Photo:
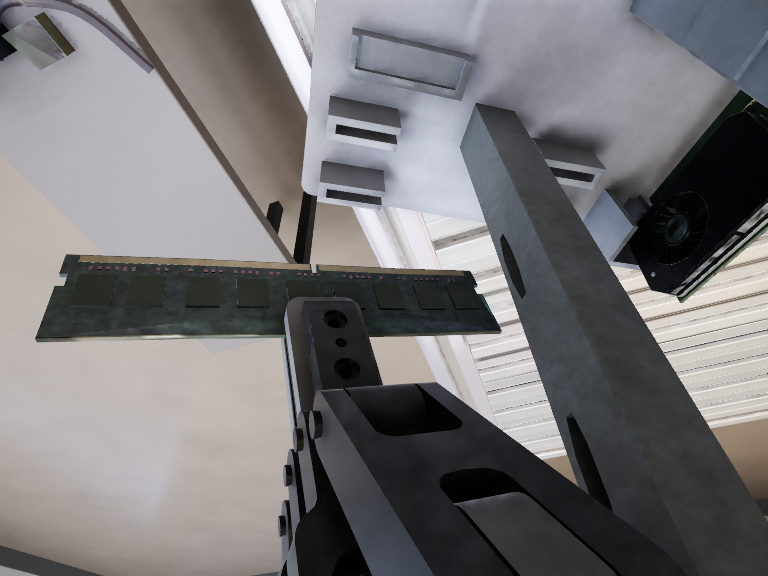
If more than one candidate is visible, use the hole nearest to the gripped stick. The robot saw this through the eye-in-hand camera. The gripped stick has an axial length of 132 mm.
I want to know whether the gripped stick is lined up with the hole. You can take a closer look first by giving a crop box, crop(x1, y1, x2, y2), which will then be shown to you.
crop(170, 60, 620, 510)
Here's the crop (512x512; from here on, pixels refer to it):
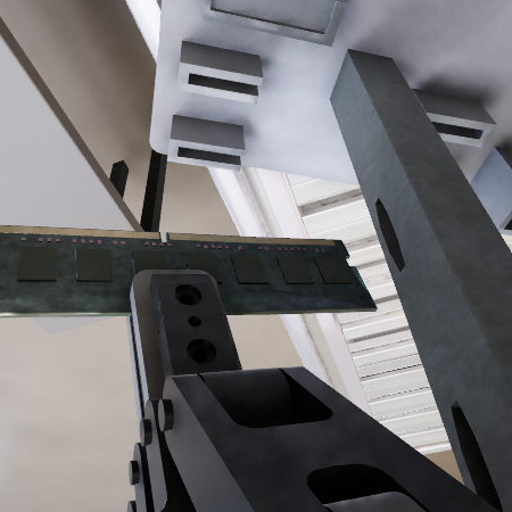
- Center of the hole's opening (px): [388, 232]
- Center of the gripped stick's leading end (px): [357, 273]
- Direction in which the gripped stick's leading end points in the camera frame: [0.94, 0.02, 0.35]
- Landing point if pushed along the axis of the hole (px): [381, 276]
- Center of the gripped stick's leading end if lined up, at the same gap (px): [364, 229]
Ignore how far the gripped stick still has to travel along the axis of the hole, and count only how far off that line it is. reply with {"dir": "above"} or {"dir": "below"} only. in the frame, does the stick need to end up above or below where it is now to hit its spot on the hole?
{"dir": "above"}
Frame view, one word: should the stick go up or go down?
up
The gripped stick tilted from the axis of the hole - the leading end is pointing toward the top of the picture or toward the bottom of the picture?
Up
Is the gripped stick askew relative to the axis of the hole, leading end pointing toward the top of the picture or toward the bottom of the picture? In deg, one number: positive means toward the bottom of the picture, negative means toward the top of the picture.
-5
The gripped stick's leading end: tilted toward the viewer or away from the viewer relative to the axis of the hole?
Away
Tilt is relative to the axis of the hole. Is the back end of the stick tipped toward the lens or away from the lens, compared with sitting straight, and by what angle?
Toward the lens, 10°
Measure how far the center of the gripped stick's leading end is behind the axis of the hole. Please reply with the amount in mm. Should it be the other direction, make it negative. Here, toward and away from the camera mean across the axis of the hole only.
0.2
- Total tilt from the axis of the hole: 12°
